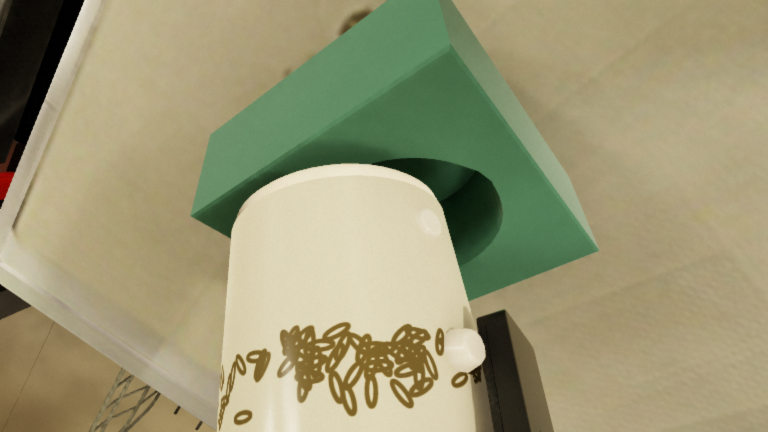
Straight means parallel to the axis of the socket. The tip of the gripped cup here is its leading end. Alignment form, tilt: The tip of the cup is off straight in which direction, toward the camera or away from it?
The tip is off straight by 10° toward the camera.
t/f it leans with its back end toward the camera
false
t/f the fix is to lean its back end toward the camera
true
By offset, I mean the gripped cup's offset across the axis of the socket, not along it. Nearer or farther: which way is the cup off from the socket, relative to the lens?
Nearer
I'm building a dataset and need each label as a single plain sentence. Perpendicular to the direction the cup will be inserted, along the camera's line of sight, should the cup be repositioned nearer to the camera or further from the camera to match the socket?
It should be repositioned further from the camera.
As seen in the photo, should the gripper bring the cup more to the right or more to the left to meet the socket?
It should bring it more to the right.
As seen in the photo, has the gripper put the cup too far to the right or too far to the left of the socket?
It has put it too far to the left.
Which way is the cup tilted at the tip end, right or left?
Left
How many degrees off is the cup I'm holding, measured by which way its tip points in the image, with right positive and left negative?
-4°
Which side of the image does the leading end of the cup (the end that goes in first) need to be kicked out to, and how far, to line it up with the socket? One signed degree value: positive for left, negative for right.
-4°
